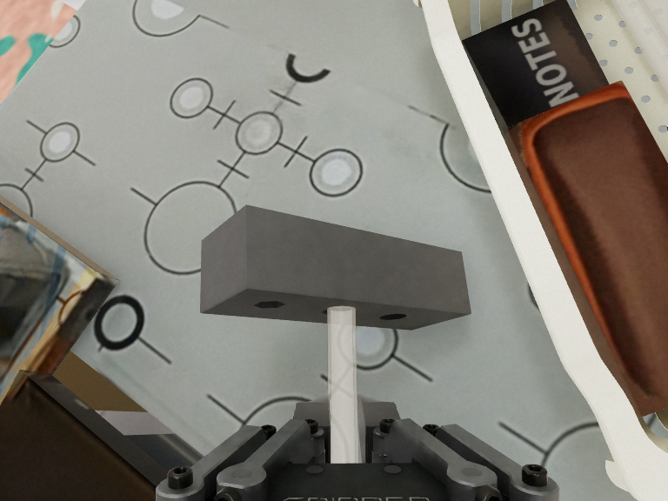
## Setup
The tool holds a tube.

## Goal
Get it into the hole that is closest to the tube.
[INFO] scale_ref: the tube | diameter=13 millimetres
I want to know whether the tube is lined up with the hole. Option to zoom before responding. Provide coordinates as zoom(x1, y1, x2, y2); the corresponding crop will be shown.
zoom(260, 250, 420, 410)
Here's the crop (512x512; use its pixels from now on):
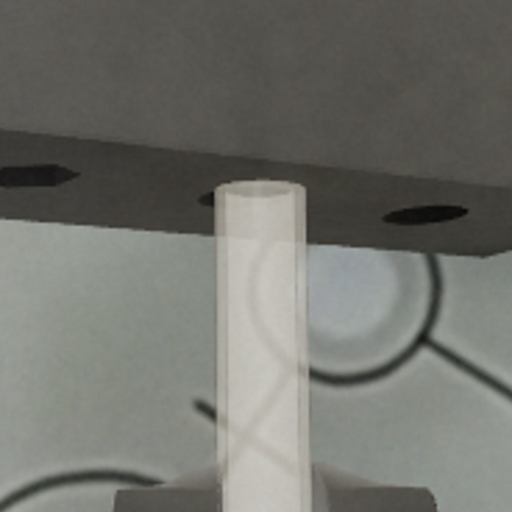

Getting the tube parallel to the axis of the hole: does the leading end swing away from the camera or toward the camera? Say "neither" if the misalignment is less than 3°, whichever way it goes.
neither

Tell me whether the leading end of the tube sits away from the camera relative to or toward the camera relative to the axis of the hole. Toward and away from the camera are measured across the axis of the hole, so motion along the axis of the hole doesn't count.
Toward

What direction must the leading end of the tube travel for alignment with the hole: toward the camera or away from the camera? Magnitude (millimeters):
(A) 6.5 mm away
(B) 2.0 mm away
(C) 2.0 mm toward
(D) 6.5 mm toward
A

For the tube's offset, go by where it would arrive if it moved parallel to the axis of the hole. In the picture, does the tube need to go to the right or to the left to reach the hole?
It needs to go to the left.

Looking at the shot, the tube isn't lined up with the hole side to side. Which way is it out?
Right

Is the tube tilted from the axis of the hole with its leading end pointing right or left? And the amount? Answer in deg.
Right, 3°

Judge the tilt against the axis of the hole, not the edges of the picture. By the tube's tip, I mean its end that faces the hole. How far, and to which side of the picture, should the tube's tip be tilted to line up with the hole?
3° to the left

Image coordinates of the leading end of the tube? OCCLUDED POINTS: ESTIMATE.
x=259, y=189

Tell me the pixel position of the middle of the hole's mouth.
x=244, y=197

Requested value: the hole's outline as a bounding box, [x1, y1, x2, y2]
[197, 186, 291, 208]

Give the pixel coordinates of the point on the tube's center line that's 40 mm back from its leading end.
x=263, y=480

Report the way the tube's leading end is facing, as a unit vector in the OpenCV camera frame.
[-0.01, -0.95, 0.32]

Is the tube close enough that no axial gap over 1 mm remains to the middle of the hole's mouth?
Yes

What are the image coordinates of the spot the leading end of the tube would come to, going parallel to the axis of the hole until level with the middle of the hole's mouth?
x=259, y=186

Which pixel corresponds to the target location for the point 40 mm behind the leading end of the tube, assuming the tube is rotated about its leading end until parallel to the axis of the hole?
x=280, y=479

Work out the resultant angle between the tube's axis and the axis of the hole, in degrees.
3°
